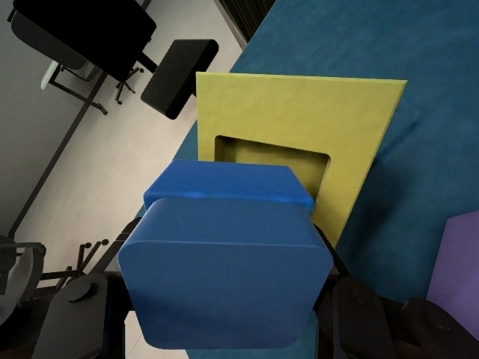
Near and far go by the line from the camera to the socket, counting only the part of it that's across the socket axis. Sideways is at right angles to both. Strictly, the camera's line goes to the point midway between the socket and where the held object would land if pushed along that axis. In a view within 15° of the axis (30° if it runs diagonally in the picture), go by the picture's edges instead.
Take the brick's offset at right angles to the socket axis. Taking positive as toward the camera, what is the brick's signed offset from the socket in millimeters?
-12.9 mm

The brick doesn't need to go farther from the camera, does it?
No, it doesn't.

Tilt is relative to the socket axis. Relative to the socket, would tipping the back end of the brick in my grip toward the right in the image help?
No

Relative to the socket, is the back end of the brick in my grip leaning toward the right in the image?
Yes

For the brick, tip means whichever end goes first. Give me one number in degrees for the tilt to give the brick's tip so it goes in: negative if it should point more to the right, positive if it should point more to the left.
-23.4°

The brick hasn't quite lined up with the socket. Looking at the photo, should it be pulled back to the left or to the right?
It should be pulled back to the right.
